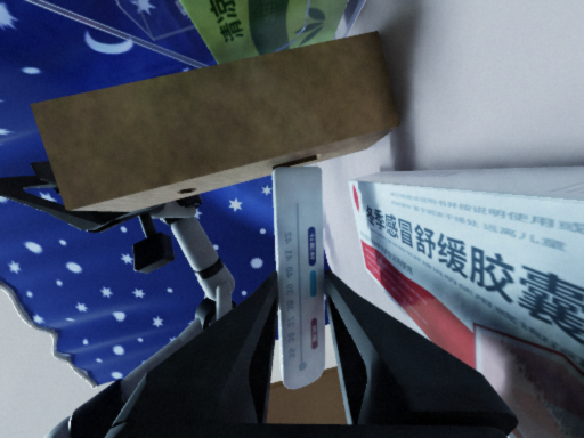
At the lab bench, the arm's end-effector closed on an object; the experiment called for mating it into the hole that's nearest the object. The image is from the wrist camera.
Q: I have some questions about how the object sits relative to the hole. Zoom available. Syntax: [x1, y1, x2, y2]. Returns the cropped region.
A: [180, 90, 440, 350]
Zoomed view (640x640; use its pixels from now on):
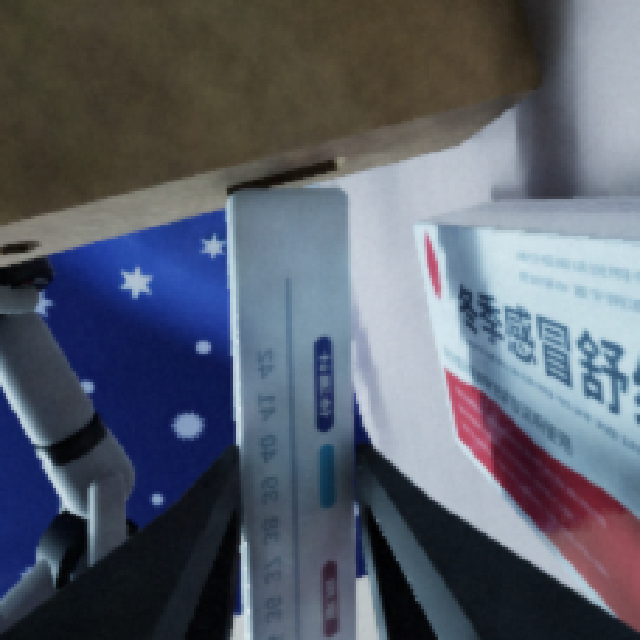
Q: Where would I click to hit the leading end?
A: (287, 189)
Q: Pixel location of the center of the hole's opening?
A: (285, 178)
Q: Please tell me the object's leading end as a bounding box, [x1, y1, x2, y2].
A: [231, 184, 346, 193]
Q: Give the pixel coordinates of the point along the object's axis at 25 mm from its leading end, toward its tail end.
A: (291, 293)
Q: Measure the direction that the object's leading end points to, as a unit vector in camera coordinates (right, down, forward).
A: [-0.04, -0.99, -0.11]
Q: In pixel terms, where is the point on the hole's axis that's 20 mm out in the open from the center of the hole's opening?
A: (307, 256)
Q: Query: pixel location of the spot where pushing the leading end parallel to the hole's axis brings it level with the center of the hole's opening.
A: (283, 175)
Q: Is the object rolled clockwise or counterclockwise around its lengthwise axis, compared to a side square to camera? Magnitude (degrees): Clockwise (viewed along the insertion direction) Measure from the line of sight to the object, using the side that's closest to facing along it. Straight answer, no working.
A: Clockwise, 19 degrees
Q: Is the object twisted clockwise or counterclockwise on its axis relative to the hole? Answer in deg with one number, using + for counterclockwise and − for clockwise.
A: -11
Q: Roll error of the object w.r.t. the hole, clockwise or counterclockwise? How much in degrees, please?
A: Clockwise, 11 degrees
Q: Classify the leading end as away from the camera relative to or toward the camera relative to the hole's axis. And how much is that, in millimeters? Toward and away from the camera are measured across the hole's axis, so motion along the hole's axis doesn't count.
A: Unclear from this view: probably between 6.0 mm toward and 6.0 mm away. A closer look or another angle would help.
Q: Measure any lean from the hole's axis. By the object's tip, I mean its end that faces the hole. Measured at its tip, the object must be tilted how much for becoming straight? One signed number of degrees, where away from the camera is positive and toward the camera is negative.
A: +2°
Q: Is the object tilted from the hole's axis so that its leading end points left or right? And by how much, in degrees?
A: Right, 14 degrees
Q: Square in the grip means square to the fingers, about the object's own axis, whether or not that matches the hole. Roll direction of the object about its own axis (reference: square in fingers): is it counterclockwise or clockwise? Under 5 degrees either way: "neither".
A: Clockwise
